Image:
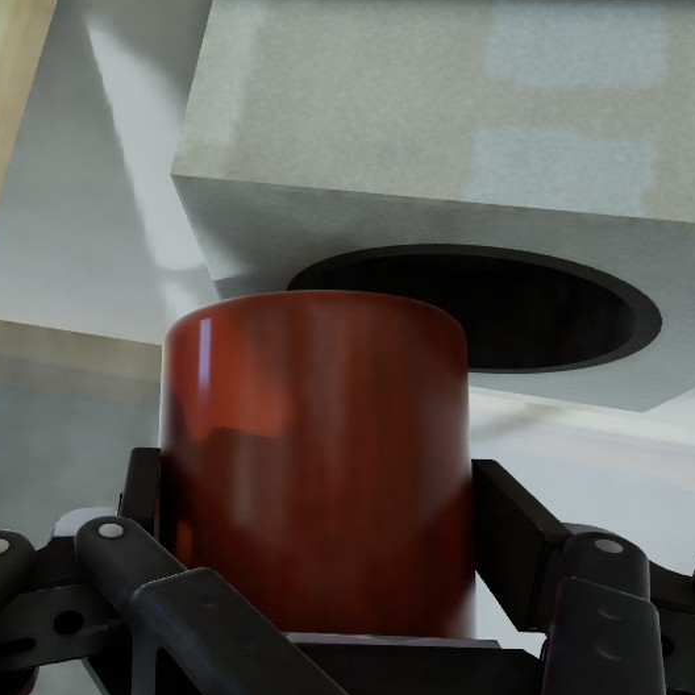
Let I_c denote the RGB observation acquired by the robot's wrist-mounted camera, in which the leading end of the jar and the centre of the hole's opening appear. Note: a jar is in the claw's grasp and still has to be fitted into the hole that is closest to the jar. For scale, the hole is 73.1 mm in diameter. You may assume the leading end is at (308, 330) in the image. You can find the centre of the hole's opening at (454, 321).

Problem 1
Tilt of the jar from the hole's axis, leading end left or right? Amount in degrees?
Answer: left, 10°

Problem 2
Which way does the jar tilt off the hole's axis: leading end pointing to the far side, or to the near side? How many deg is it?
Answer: near side, 4°

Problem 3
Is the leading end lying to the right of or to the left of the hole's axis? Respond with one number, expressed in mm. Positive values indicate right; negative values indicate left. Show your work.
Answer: Leading end at (308, 330), hole at (454, 321)
Gap along the axis ≈ 8.1 mm
Pushed straight in, it lands at (314, 300)
Its miss has a component of 141.7 px left
Scale that way ≈ 4.24 px/mm
Offset = 141.7 / 4.24 = 33.4 mm
Answer: -33.4

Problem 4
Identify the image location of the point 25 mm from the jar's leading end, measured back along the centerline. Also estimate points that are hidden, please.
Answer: (308, 431)

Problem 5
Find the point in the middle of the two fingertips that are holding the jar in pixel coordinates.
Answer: (304, 476)

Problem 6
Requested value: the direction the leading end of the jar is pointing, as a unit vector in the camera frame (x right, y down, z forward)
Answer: [0.04, -0.98, 0.17]

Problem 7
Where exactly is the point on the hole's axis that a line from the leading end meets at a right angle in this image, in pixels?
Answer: (449, 353)

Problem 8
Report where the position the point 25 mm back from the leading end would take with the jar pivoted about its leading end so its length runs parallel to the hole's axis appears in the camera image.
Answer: (289, 428)
